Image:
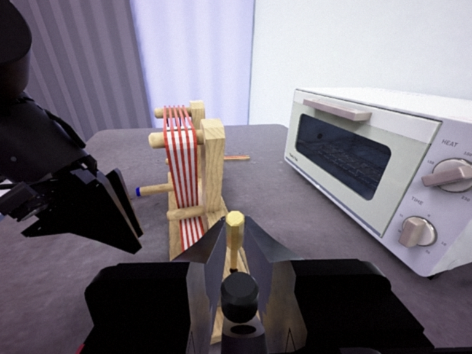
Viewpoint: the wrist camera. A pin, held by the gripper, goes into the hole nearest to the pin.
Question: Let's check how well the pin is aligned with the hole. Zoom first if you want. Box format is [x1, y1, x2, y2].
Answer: [170, 190, 270, 290]
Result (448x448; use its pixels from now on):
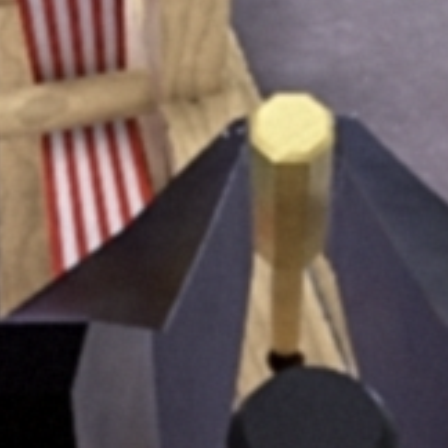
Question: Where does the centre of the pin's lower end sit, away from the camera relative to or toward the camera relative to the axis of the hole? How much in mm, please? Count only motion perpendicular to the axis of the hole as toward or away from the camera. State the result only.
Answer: 0.0 mm
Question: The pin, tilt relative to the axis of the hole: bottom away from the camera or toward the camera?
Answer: Away
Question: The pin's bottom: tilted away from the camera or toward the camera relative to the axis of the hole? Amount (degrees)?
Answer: Away, 14.8°
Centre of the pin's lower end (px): (285, 342)
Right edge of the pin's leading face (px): (300, 342)
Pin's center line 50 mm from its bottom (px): (289, 215)
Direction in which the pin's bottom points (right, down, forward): [-0.02, 0.72, 0.70]
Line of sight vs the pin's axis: 21.9°
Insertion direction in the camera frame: [-0.02, 0.87, 0.49]
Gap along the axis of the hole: 5.3 mm
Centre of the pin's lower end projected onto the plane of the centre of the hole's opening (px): (284, 359)
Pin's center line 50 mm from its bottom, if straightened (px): (290, 153)
